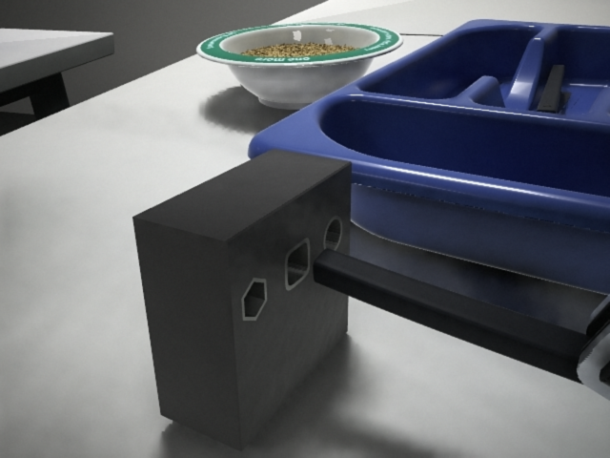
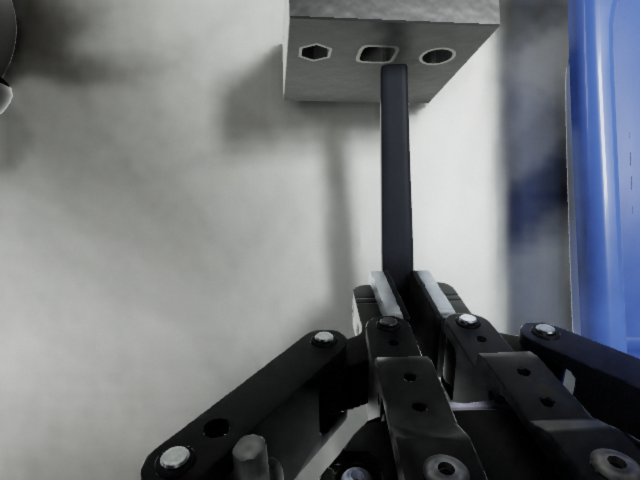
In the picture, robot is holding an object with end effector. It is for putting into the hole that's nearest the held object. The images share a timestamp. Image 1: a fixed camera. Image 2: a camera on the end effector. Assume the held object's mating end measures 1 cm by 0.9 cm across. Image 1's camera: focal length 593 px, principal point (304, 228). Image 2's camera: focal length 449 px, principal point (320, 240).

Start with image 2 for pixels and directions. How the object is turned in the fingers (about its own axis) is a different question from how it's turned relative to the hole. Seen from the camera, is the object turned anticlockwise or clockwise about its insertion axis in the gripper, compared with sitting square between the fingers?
Anticlockwise

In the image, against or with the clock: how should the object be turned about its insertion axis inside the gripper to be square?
with the clock

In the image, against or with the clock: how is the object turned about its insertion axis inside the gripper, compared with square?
against the clock

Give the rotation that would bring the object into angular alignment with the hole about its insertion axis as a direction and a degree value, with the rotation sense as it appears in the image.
clockwise 9 deg

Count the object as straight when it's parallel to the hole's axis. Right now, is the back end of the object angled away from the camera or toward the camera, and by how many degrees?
Away from the camera, 5 degrees

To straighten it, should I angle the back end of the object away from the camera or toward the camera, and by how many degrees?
Toward the camera, 5 degrees

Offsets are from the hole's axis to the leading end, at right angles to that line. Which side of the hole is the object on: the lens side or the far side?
the far side

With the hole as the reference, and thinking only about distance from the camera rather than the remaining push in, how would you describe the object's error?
Further from the camera than the target

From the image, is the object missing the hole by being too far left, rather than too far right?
No

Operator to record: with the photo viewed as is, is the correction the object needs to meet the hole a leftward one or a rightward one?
Leftward
